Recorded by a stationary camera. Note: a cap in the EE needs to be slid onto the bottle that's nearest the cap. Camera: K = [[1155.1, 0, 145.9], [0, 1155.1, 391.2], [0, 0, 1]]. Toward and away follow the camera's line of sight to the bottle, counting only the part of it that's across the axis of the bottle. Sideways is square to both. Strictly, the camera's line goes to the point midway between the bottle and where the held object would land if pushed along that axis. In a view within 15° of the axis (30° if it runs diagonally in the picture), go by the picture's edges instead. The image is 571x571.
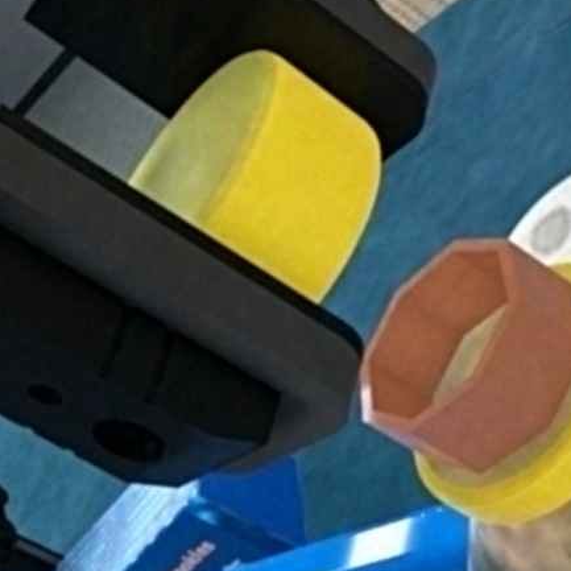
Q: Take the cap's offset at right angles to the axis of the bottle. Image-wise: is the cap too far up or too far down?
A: Too far down
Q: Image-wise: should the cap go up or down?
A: Up
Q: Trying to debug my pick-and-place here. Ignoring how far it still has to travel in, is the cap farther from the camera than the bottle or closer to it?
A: Closer
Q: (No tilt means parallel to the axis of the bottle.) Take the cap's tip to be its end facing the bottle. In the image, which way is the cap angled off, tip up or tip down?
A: Tip down
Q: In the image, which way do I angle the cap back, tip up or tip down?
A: Tip up
